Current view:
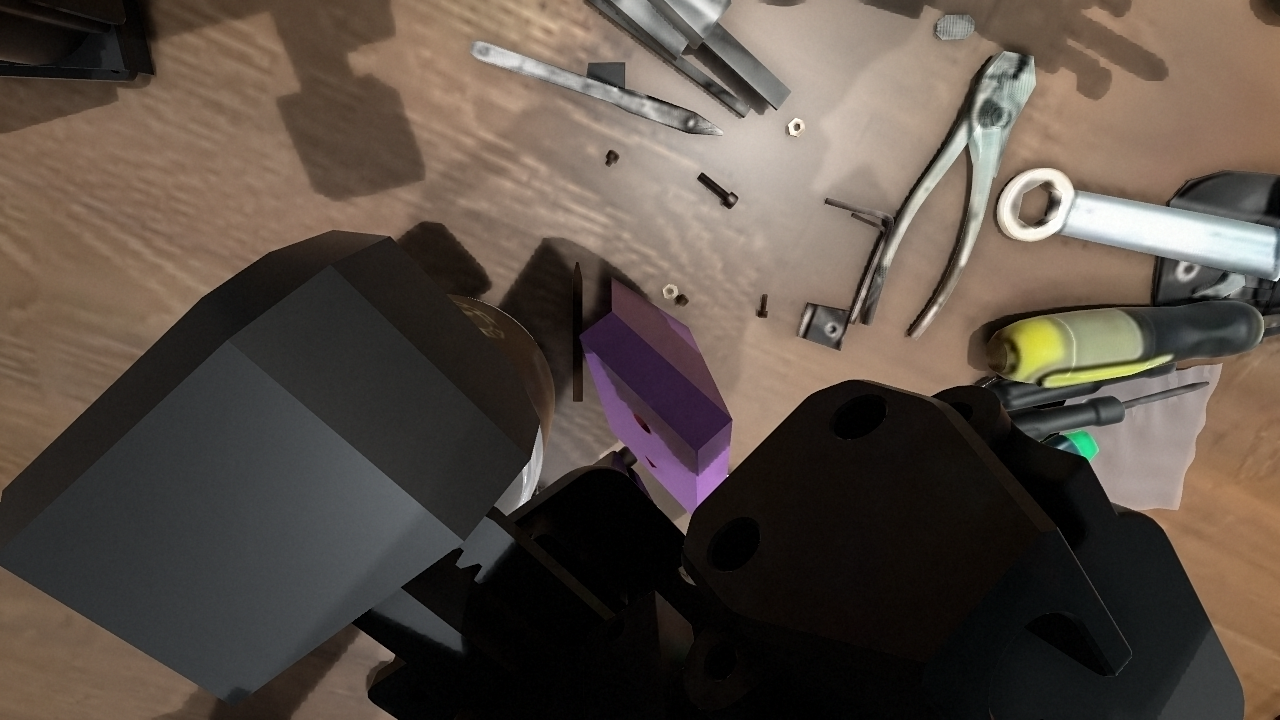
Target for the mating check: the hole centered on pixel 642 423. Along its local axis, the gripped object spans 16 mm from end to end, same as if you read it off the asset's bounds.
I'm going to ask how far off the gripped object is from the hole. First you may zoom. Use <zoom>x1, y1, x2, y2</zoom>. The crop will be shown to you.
<zoom>620, 400, 720, 500</zoom>
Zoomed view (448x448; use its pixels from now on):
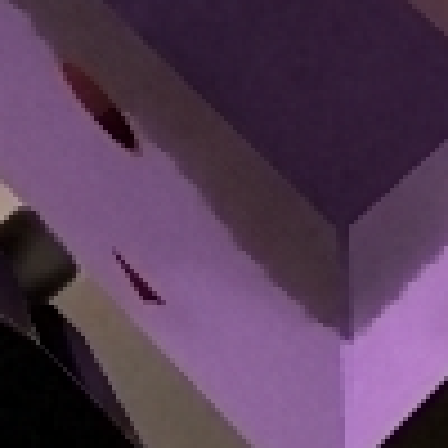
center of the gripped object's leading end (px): (54, 236)
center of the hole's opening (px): (99, 106)

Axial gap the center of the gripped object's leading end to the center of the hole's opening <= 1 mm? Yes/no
no
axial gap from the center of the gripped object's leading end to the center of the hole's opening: 12.3 mm
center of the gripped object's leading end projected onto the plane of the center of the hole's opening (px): (178, 130)

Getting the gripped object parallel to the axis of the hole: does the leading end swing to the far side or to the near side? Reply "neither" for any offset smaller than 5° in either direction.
far side

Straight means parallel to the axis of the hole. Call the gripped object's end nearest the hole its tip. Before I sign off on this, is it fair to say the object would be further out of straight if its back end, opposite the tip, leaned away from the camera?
Yes

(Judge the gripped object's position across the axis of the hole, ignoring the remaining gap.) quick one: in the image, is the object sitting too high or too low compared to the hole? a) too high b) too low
b

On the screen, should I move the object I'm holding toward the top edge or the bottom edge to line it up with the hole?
top

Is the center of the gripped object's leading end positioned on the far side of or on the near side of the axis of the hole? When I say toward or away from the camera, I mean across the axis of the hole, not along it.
near side

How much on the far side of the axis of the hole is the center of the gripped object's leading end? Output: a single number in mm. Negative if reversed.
-15.7
